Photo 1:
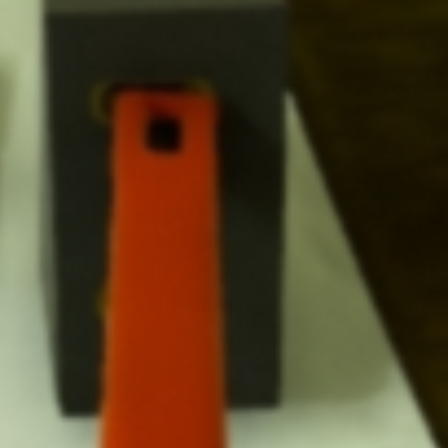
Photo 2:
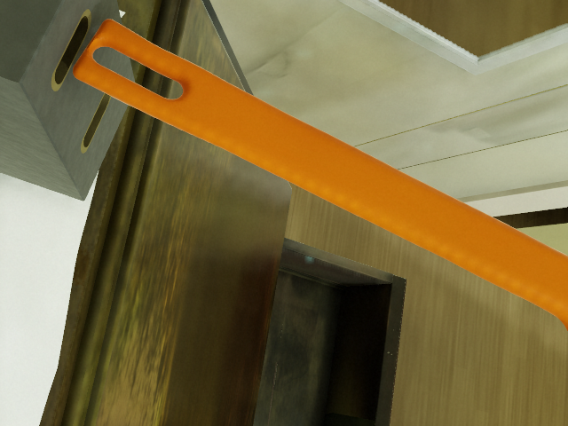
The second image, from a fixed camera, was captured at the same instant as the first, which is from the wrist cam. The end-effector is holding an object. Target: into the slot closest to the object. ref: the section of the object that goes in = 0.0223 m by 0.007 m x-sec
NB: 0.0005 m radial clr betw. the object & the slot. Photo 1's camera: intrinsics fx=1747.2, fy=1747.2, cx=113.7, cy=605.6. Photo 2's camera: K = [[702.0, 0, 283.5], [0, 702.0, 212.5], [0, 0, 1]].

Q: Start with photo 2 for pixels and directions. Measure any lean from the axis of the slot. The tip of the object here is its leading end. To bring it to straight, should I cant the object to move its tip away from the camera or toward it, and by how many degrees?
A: Tip away from the camera, 7°
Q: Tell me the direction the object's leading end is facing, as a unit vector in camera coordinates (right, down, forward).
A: [-0.89, -0.45, -0.12]
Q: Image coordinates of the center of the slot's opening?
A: (72, 50)
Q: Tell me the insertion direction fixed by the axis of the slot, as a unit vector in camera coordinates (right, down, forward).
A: [-0.95, -0.32, 0.01]
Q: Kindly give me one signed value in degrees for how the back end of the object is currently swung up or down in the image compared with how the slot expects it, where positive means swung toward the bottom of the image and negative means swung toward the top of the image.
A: +9°
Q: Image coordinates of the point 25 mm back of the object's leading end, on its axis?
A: (163, 84)
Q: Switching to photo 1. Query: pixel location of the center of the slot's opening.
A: (152, 101)
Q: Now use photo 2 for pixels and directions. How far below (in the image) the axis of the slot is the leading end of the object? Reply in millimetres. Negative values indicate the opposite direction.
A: -2.7
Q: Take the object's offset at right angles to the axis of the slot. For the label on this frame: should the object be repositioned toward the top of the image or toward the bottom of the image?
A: Bottom
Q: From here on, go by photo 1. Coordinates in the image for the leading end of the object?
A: (166, 103)
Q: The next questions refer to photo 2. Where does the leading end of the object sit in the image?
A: (87, 45)
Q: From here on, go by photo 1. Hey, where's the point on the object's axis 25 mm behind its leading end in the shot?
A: (165, 152)
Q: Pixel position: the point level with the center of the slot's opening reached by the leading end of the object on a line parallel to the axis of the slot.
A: (165, 99)
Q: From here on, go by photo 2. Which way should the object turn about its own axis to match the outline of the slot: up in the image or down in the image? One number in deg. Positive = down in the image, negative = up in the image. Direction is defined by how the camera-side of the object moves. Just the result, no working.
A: 3
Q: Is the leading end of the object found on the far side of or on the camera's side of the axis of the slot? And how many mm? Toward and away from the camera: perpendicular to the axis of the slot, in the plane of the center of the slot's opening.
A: 0.8 mm to the far side
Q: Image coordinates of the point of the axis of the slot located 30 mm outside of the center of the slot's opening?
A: (166, 82)
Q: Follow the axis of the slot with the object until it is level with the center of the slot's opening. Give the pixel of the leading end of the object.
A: (75, 41)
